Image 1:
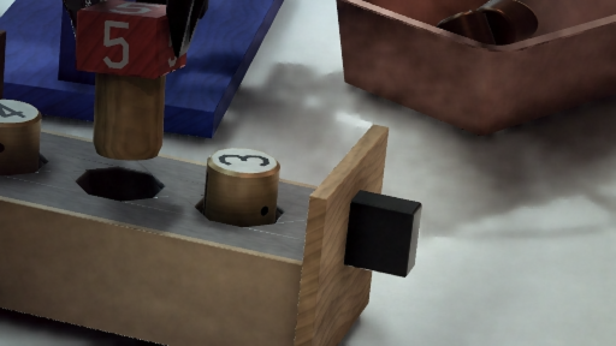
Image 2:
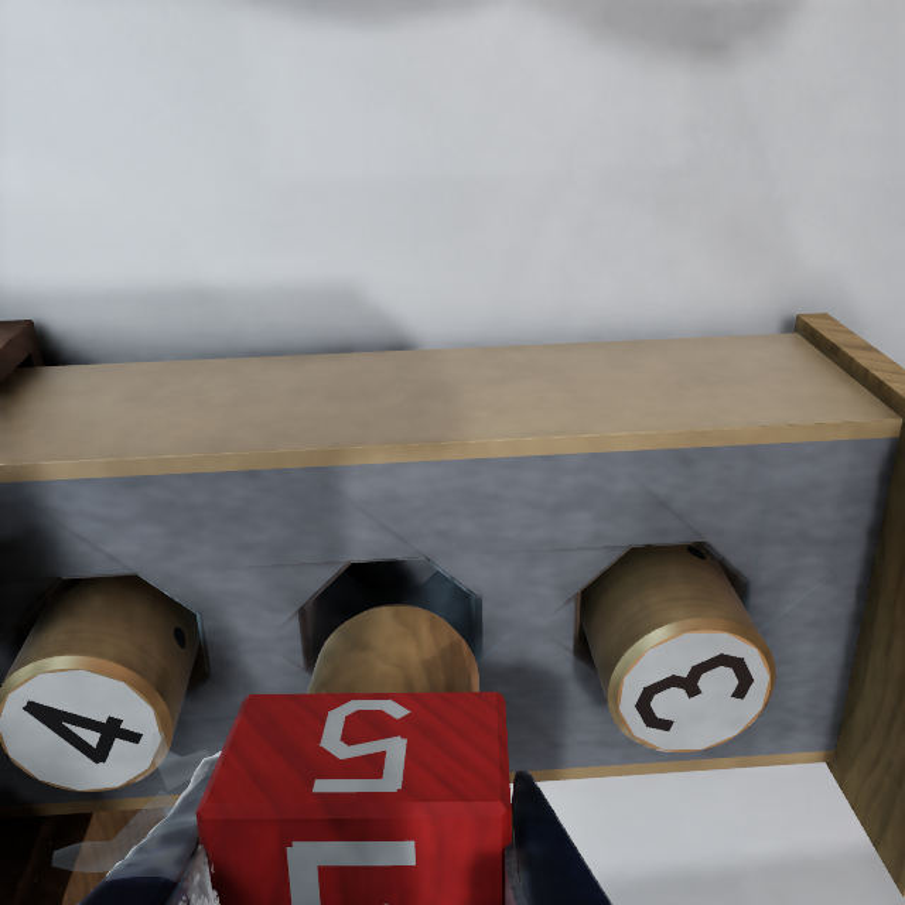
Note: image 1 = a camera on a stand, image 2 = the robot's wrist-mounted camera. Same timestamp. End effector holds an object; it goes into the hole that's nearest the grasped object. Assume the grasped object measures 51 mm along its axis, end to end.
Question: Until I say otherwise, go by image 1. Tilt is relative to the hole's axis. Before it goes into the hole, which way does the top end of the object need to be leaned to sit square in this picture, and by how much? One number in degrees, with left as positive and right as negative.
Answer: -2°
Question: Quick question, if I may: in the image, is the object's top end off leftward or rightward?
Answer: It is off 2° leftward.
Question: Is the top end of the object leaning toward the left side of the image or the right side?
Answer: Left side
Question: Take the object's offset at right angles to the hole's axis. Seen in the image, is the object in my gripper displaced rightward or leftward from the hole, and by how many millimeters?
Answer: Rightward, 2 mm
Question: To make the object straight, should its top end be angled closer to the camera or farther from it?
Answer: It should be angled closer to the camera.
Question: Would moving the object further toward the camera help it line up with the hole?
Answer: Yes
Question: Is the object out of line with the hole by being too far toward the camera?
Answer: No
